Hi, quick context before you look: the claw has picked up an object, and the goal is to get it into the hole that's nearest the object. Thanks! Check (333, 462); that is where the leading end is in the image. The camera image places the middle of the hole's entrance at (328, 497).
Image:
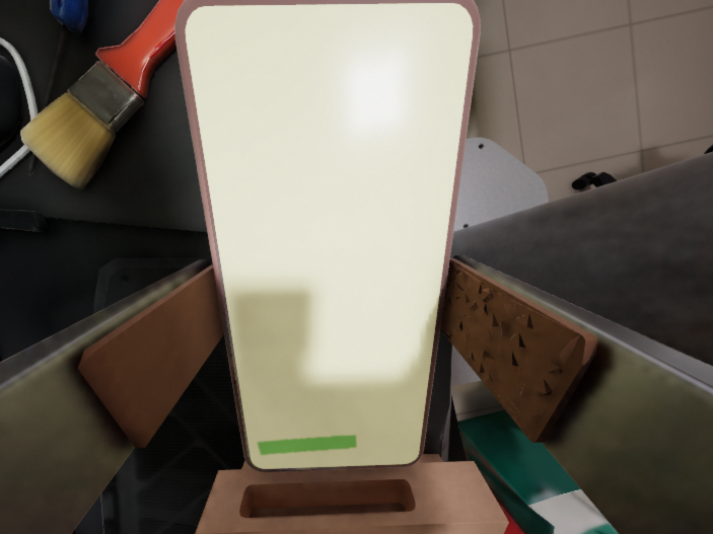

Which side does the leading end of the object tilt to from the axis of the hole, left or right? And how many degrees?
Right, 1 deg
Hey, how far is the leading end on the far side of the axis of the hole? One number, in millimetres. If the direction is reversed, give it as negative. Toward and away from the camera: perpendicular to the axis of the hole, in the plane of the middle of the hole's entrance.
2.5
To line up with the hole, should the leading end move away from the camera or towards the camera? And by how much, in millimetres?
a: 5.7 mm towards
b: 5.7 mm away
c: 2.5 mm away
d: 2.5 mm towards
d
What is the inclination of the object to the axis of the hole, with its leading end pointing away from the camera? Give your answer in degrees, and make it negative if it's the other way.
-5
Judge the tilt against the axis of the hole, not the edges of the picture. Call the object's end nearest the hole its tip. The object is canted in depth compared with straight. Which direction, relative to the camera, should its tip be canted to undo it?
Away from the camera
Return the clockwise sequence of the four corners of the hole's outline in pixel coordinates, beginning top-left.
(245, 484), (408, 478), (418, 511), (237, 518)
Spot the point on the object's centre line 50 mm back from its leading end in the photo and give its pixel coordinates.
(332, 368)
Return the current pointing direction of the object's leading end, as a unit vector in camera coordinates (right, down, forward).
[0.02, 0.95, 0.30]
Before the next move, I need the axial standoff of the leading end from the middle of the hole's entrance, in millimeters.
21.1 mm
